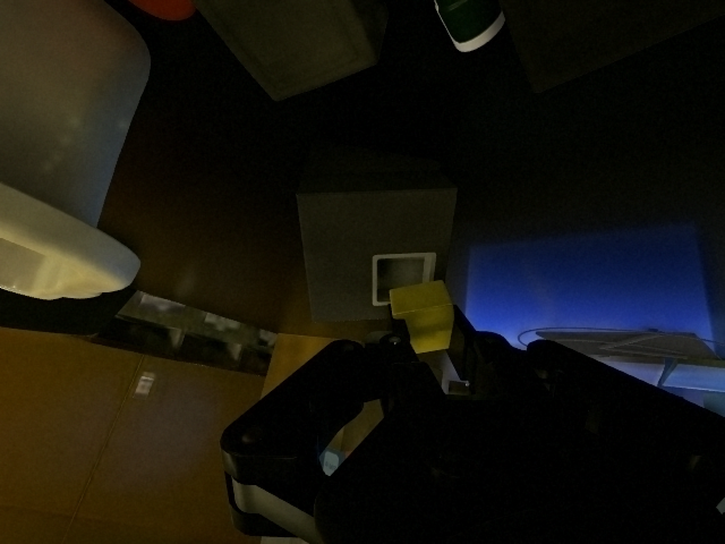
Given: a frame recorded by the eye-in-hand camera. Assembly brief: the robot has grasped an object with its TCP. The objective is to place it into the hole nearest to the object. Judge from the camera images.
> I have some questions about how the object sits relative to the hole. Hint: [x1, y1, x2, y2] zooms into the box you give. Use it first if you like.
[330, 220, 490, 380]
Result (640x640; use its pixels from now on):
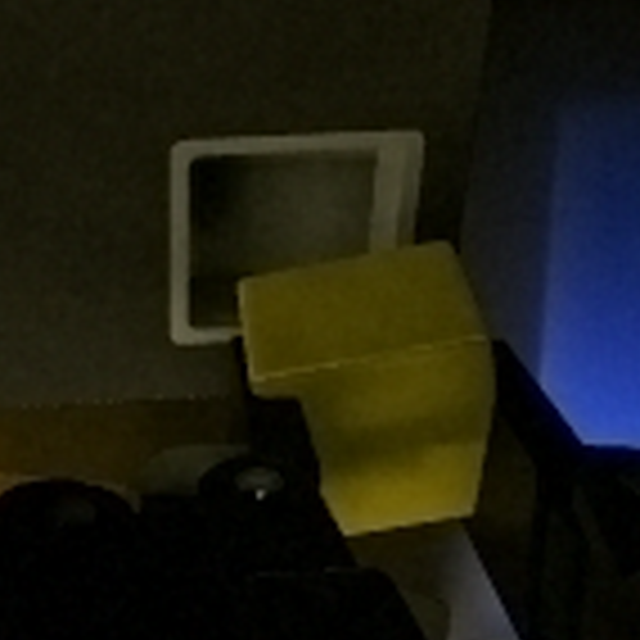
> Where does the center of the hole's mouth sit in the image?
[292, 241]
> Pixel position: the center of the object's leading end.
[355, 338]
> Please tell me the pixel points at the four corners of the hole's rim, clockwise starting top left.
[188, 156], [405, 146], [386, 319], [187, 330]
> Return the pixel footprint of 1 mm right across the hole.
7.3
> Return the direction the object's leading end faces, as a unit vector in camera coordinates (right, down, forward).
[-0.01, -0.51, 0.86]
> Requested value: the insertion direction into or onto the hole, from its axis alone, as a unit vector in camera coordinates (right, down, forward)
[-0.06, -0.52, 0.85]
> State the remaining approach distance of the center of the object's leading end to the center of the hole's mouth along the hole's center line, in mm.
10.1 mm
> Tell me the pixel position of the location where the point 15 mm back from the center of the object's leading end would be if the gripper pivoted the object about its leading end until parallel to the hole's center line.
[381, 412]
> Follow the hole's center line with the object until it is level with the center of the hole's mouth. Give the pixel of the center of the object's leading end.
[340, 294]
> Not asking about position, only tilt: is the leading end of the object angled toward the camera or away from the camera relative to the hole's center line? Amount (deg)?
1.7 deg away
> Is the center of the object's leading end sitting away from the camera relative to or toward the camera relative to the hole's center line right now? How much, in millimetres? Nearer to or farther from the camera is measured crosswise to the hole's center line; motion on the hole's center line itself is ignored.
11.1 mm away
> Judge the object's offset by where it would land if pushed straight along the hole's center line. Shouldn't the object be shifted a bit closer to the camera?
Yes
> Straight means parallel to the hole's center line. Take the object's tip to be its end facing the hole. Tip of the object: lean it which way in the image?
Left
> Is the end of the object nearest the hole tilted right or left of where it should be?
right
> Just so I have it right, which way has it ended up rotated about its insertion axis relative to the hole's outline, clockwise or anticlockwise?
Anticlockwise
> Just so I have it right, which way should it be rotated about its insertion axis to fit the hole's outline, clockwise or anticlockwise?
Clockwise
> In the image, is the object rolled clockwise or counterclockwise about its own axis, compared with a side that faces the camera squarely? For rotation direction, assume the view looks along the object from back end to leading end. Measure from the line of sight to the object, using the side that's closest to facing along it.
clockwise
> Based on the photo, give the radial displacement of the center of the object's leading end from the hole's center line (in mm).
11.8
